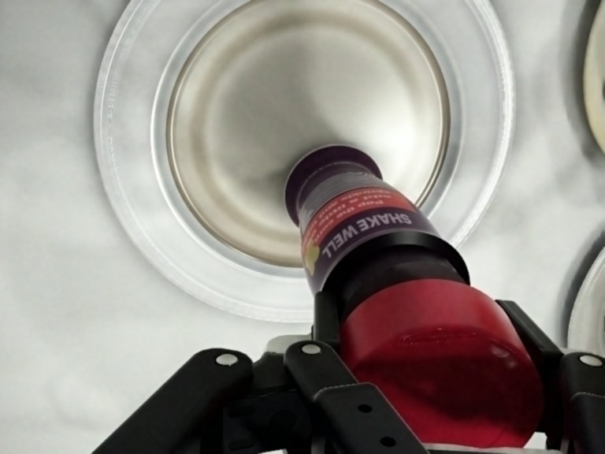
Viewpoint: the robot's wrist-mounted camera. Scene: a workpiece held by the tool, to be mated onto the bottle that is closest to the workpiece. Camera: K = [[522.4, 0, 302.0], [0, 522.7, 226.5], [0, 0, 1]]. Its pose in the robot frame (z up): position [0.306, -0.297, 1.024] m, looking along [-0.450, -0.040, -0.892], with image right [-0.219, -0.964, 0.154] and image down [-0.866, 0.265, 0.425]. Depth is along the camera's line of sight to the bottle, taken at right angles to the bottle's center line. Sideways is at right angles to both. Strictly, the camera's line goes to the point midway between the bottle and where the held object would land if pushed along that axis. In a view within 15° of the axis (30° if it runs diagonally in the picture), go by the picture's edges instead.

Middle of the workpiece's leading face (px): (423,355)
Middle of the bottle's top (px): (407,322)
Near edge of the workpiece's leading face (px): (386,286)
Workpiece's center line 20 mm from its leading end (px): (438,409)
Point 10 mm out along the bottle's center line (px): (419,343)
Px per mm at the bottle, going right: 3.3
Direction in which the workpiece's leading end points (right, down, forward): [0.03, -0.42, 0.91]
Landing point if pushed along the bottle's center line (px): (405,323)
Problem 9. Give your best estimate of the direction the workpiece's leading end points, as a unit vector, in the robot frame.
[-0.05, -0.18, -0.98]
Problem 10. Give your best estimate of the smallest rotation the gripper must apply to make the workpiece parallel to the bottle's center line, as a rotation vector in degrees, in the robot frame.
[10, -3, 0]
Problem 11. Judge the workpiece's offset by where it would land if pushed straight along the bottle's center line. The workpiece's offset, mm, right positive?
-0.7 mm
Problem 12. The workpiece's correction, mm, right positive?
0.7 mm
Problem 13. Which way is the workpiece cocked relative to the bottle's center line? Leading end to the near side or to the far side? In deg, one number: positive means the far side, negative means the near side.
6
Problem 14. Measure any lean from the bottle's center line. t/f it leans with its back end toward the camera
true
